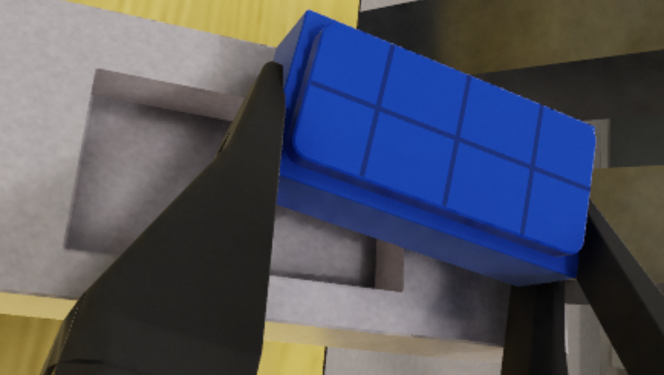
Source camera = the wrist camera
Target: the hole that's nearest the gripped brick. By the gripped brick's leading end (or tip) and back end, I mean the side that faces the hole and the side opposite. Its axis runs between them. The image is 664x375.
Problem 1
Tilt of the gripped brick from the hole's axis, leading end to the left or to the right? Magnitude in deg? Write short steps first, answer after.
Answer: Leading end at (399,168)
20 mm back along its center line: (446,144)
If it were straight, that would be at (447,137)
The difference has a component of 1.2 px to the left
At about 4.82 px/mm, that's 1.2 / 4.82 = 0.2 mm
Its back end leans asin(0.2 / 20) = 1° that way, so its leading end points to the right
=> 1° right
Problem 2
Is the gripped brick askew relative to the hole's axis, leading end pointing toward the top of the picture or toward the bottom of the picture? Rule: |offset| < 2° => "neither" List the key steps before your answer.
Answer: Leading end at (399,168)
20 mm back along its center line: (446,144)
If it were straight, that would be at (447,137)
The difference has a component of 6.7 px toward the bottom of the picture
At about 5.12 px/mm, that's 6.7 / 5.12 = 1.3 mm
Its back end leans asin(1.3 / 20) = 4° that way, so its leading end points toward the top of the picture
=> up
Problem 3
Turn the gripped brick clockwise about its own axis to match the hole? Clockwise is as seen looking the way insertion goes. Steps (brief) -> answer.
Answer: Across its leading end, its midline runs from (383,241) to (414,99)
Matched to the hole, that would run from (395,244) to (403,96)
So it's rolled about 10° clockwise
=> no
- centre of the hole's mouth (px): (252,182)
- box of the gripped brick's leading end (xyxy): [233, 45, 539, 287]
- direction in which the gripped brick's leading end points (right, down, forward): [-0.34, 0.27, 0.90]
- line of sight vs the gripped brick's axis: 29°
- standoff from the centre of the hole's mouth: 9.5 mm
